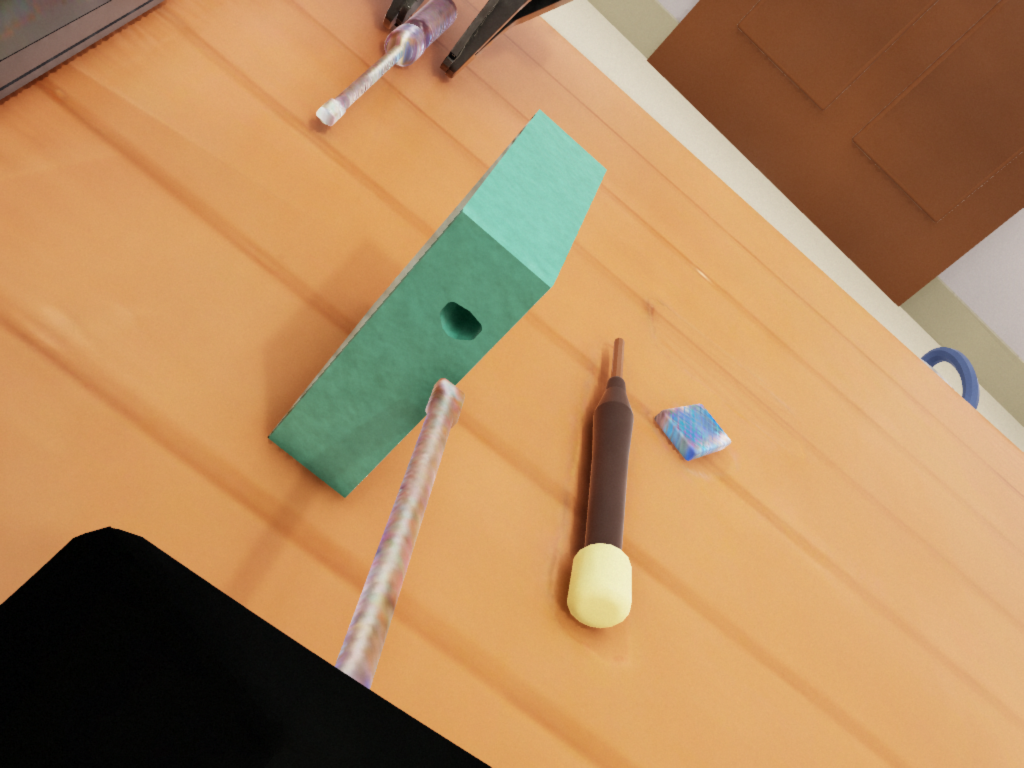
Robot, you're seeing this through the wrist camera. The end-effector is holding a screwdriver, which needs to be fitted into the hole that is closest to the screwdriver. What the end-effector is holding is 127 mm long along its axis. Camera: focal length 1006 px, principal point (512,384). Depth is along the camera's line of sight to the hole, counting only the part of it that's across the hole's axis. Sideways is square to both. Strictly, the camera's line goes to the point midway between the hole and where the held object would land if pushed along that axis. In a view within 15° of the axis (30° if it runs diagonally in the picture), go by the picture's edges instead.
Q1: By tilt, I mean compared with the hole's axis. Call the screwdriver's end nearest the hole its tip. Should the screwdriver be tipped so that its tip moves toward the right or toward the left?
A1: Its tip should move toward the right.
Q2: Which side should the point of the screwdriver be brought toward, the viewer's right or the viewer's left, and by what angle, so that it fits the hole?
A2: The viewer's right, 4°
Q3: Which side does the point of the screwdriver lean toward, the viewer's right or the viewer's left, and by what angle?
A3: The viewer's left, 4°
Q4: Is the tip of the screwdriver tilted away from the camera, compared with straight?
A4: Yes
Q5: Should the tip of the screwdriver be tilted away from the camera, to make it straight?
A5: No
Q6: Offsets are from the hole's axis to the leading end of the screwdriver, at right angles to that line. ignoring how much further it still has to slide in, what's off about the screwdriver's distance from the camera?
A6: it's too far
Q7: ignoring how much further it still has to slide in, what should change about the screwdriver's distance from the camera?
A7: make it closer
